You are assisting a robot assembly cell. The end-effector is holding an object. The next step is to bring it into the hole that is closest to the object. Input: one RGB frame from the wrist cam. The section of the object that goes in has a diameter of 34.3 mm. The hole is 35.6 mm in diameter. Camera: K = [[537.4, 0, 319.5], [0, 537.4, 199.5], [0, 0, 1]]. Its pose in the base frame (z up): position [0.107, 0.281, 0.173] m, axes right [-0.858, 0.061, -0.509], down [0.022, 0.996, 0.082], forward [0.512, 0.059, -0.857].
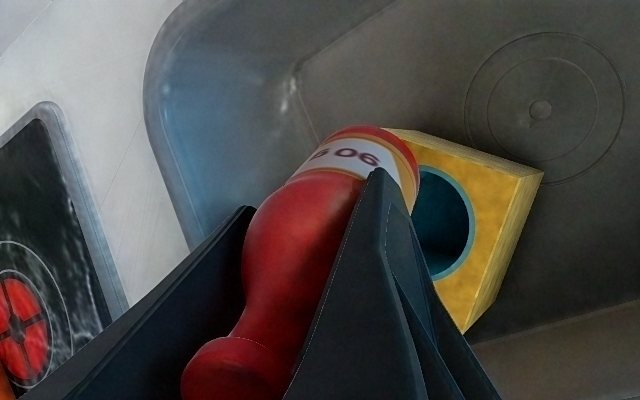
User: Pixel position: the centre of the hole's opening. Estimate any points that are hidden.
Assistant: (415, 223)
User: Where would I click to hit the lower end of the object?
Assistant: (365, 176)
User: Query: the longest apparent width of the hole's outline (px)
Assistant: 108 px
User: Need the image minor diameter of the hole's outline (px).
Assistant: 100 px
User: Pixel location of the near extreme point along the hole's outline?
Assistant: (468, 214)
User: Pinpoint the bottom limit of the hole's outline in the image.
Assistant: (427, 276)
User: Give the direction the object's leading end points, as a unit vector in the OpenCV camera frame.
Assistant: [0.28, -0.38, 0.88]
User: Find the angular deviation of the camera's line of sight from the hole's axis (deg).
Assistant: 22 degrees
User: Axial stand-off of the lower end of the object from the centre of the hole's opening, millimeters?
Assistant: 15.5 mm
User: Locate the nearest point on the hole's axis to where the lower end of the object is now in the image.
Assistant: (397, 230)
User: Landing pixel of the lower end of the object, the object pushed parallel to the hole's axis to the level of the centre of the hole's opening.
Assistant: (385, 174)
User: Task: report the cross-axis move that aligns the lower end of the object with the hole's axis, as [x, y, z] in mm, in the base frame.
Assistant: [-9.7, 16.9, 0.0]
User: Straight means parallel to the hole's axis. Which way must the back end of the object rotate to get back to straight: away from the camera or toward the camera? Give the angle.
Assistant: Away from the camera, 9°
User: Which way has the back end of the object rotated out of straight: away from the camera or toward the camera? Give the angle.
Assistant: Toward the camera, 9°
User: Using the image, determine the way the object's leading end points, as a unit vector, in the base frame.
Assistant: [0.20, -0.31, -0.93]
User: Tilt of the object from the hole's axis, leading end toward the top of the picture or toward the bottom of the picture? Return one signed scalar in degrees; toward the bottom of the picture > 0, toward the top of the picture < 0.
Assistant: -20
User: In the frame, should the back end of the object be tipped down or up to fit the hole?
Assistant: up
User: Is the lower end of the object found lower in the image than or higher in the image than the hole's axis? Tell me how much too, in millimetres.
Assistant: Higher, 18.3 mm
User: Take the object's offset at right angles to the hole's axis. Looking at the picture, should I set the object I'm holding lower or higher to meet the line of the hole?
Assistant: lower
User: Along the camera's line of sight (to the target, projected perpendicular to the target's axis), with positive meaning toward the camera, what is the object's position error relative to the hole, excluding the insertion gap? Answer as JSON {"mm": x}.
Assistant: {"mm": -6.7}
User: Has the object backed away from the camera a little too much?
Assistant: Yes
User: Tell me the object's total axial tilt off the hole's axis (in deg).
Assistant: 22 degrees
